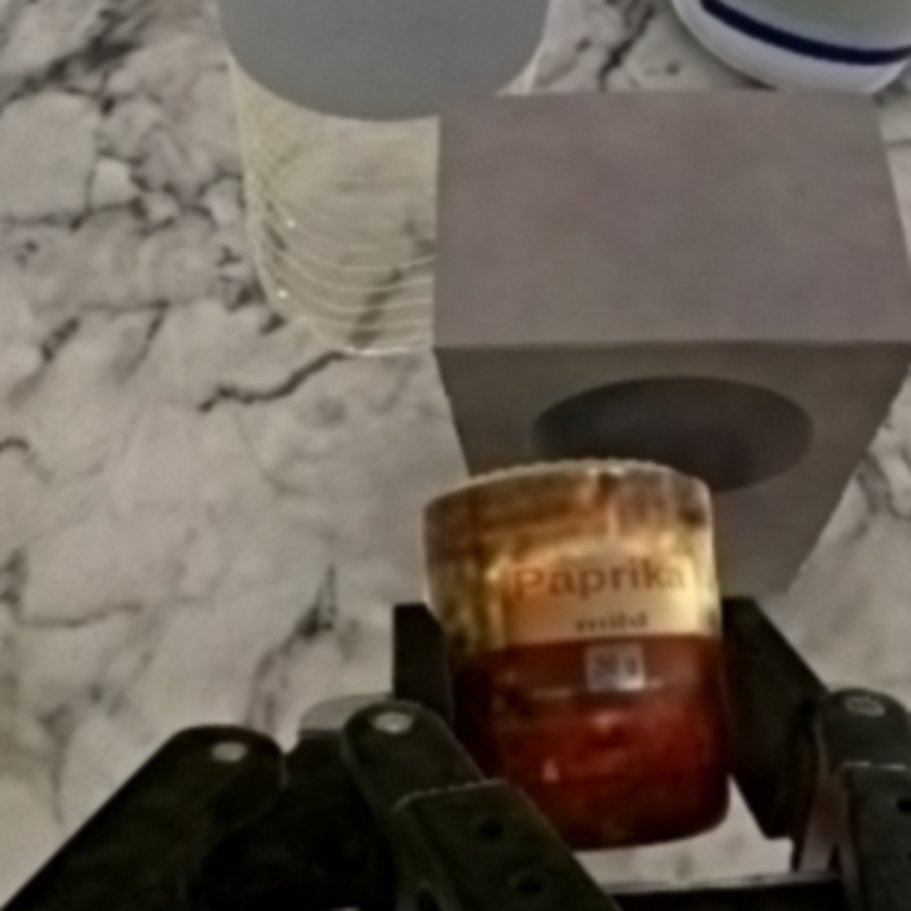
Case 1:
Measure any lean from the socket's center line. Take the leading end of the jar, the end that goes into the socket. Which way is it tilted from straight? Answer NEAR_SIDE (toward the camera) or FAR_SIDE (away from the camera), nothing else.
NEAR_SIDE
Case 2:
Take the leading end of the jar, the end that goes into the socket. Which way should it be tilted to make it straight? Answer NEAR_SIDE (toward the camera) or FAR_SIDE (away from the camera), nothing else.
FAR_SIDE
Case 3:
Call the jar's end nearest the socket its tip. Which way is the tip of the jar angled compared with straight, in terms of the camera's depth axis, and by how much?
Toward the camera, 9°
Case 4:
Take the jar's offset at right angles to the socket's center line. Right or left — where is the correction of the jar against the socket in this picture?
Right
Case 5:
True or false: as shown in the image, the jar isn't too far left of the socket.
False
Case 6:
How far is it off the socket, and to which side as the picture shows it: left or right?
17 mm to the left
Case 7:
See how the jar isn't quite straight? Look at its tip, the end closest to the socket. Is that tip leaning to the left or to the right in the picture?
Left
